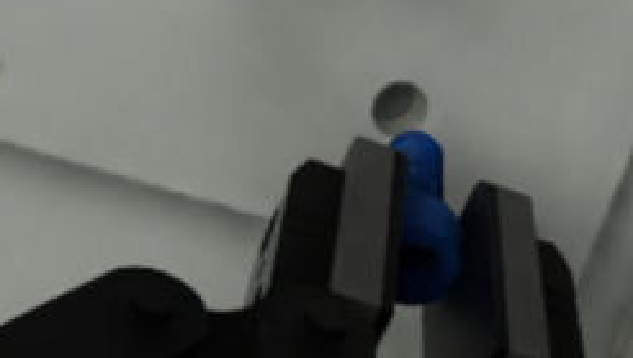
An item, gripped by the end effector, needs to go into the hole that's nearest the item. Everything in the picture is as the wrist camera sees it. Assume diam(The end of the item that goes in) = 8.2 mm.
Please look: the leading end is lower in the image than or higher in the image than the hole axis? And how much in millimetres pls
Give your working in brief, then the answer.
Leading end at (415, 153), hole at (400, 110)
Gap along the axis ≈ 16.7 mm
Pushed straight in, it lands at (391, 121)
Its miss has a component of 10.7 px down in the image
Scale that way ≈ 6.14 px/mm
Offset = 10.7 / 6.14 = 1.7 mm
=> lower, 1.7 mm

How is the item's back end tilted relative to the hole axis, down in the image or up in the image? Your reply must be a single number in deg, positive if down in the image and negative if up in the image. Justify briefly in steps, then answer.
Leading end at (415, 153)
20 mm back along its center line: (413, 231)
If it were straight, that would be at (448, 199)
The difference has a component of 31.8 px down in the image
At about 7.06 px/mm, that's 31.8 / 7.06 = 4.5 mm
Its back end leans asin(4.5 / 20) = 13° that way, so its leading end points up in the image
=> 13

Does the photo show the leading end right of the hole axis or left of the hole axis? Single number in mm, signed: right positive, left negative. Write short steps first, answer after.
Leading end at (415, 153), hole at (400, 110)
Gap along the axis ≈ 16.7 mm
Pushed straight in, it lands at (391, 121)
Its miss has a component of 9.2 px left
Scale that way ≈ 6.26 px/mm
Offset = 9.2 / 6.26 = 1.5 mm
=> -1.5

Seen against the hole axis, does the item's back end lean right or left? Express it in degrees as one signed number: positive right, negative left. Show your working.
Leading end at (415, 153)
20 mm back along its center line: (413, 231)
If it were straight, that would be at (448, 199)
The difference has a component of 33.4 px left
At about 7.29 px/mm, that's 33.4 / 7.29 = 4.6 mm
Its back end leans asin(4.6 / 20) = 13° that way, so its leading end points right
=> -13
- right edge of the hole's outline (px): (428, 108)
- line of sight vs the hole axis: 20 degrees
